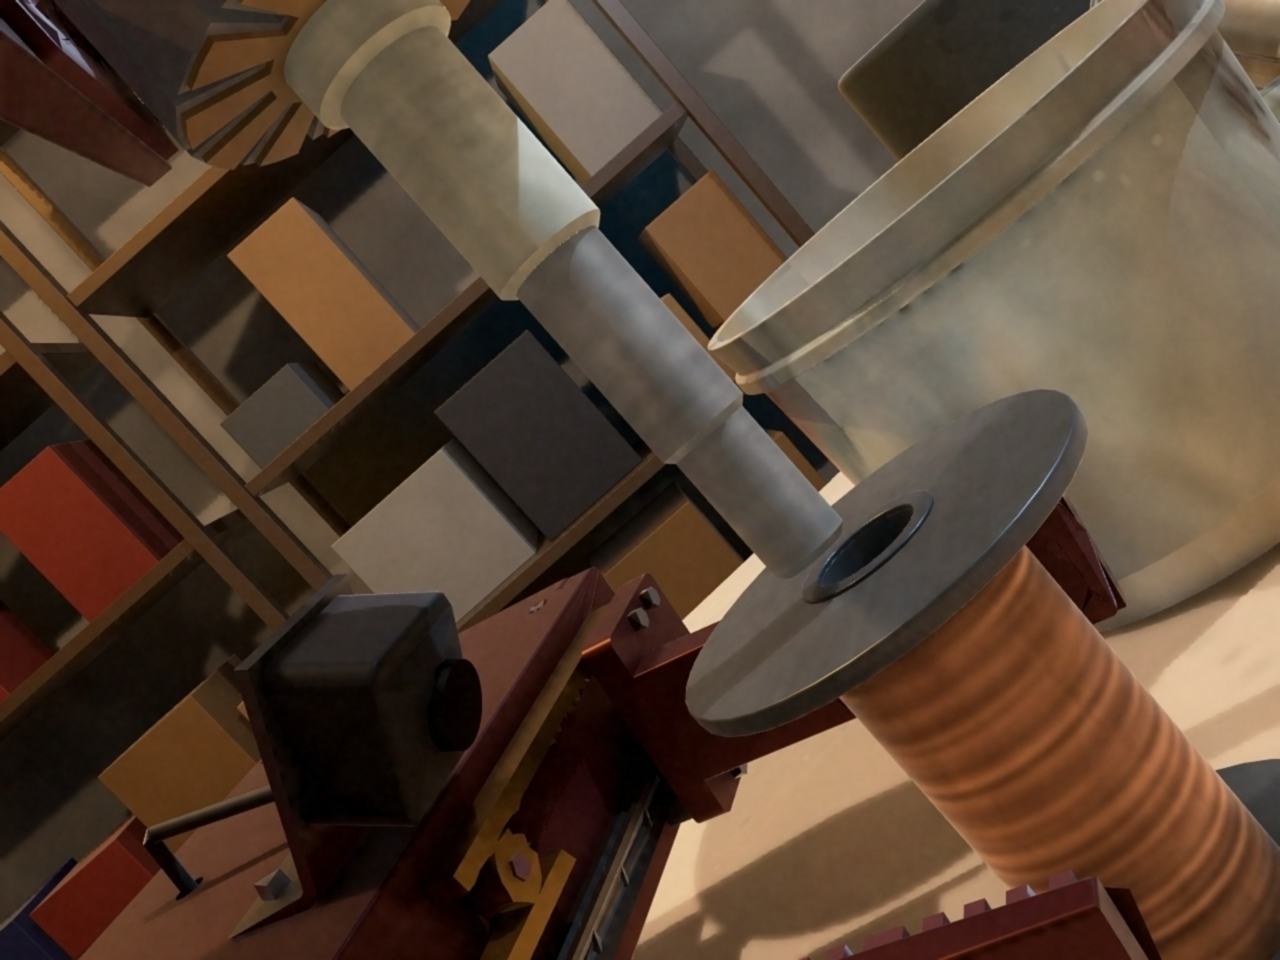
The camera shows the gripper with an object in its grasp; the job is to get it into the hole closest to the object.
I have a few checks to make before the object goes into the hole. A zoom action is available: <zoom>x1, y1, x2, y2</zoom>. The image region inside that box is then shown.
<zoom>610, 360, 1000, 750</zoom>
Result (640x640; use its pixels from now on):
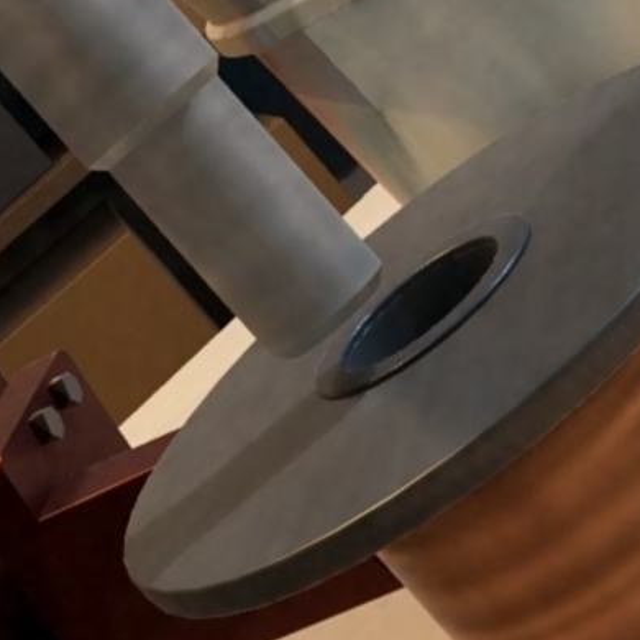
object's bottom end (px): [335, 320]
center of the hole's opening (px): [417, 302]
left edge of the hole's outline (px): [342, 366]
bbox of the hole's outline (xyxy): [341, 236, 496, 369]
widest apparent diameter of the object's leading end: 145 px
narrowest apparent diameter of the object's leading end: 19 px
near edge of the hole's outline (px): [437, 322]
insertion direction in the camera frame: [0.66, 0.74, 0.12]
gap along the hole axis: 4 mm
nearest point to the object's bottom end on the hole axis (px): [385, 265]
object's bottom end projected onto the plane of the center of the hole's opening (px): [368, 357]
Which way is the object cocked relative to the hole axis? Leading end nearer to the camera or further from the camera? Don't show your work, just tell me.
nearer
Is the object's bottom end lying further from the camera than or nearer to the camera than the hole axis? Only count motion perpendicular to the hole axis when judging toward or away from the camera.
nearer
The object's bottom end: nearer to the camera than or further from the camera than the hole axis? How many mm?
nearer, 3 mm
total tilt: 7 degrees
